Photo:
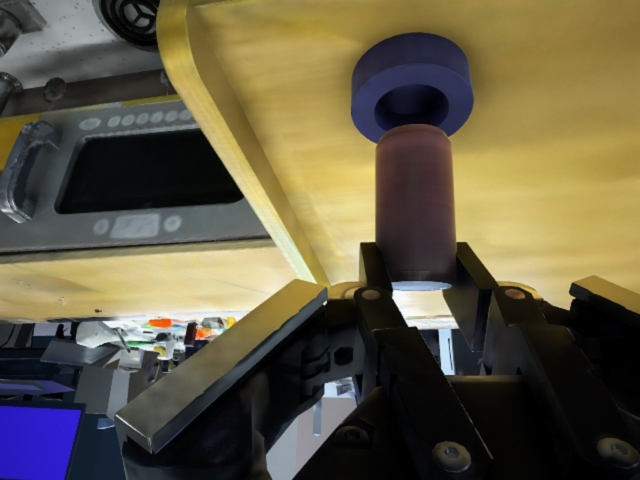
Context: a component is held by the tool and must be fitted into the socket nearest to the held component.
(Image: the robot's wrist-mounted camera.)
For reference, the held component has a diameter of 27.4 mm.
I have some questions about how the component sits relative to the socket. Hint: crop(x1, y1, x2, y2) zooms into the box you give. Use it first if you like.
crop(230, 0, 560, 330)
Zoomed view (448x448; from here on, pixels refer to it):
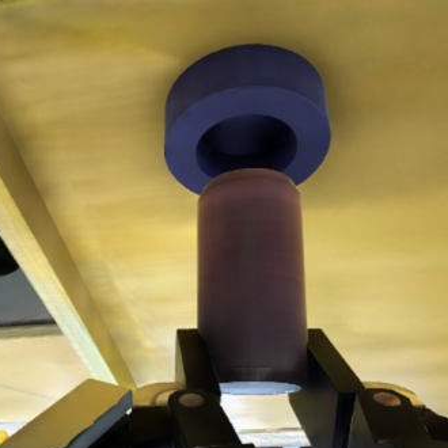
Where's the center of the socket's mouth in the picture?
(245, 151)
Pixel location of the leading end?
(248, 189)
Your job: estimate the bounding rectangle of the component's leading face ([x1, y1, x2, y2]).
[202, 166, 295, 208]
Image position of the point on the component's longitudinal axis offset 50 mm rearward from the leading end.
(252, 372)
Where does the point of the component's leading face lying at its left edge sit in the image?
(202, 192)
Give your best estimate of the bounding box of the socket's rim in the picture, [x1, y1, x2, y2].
[195, 114, 297, 184]
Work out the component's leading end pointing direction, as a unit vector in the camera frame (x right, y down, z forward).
[0.03, -0.97, 0.24]
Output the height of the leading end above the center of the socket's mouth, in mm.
15.9 mm
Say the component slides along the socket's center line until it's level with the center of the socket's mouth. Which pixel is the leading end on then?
(245, 144)
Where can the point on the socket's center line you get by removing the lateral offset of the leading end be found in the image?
(248, 196)
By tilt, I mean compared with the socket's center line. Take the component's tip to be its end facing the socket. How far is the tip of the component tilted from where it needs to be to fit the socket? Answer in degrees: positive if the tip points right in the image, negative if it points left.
+2°
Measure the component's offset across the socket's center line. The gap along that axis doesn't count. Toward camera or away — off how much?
3.0 mm toward the camera.
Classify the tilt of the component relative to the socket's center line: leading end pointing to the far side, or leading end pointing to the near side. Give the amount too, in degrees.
Near side, 13°
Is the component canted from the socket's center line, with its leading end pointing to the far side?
No
